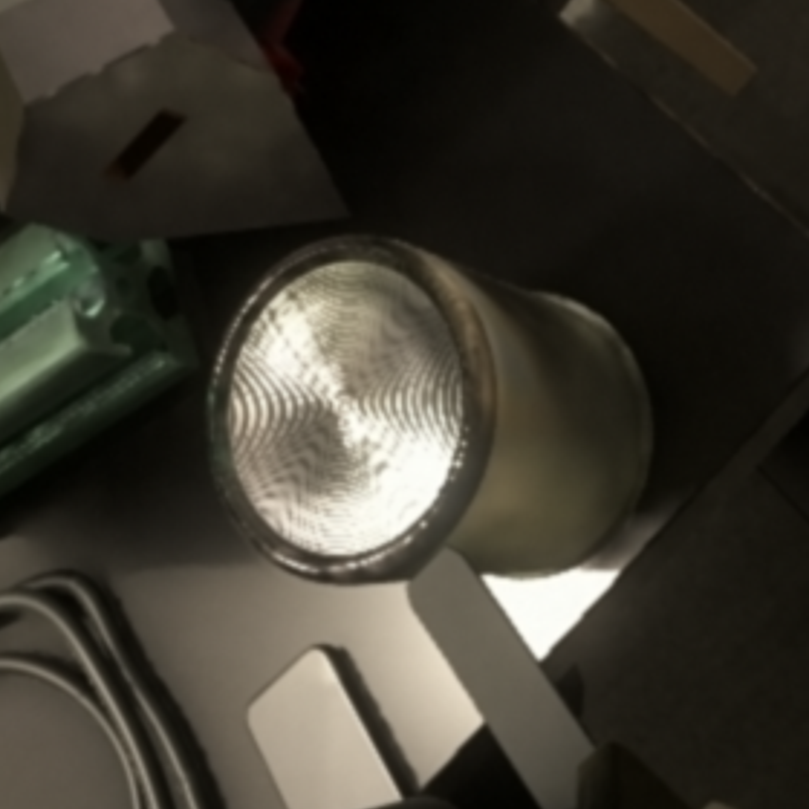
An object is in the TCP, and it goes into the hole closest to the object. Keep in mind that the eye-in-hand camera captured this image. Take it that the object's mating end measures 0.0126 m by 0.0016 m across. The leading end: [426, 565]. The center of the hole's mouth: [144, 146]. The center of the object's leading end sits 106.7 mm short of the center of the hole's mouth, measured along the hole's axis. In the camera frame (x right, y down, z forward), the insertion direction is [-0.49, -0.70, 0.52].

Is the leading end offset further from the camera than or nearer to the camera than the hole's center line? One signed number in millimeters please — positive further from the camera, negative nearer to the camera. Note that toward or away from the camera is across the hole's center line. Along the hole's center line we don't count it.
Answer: -5.2
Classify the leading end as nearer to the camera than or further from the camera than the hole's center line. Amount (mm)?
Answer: 5.2 mm nearer
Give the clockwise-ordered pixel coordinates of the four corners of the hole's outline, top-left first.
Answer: [160, 111], [184, 120], [128, 179], [103, 172]
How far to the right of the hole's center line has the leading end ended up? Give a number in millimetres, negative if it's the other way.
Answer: 8.0
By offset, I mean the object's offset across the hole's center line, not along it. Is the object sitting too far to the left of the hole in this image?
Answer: No
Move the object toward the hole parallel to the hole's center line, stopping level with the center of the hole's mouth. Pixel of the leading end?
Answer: [171, 113]
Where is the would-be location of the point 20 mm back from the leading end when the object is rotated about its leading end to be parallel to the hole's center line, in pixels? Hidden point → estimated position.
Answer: [489, 676]
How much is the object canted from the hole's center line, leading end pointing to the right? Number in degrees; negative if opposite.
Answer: -5
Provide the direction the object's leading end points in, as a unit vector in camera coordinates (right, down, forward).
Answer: [-0.56, -0.64, 0.52]
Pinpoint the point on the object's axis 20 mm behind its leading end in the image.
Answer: [499, 668]
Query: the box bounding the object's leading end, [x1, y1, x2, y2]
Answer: [401, 541, 451, 588]
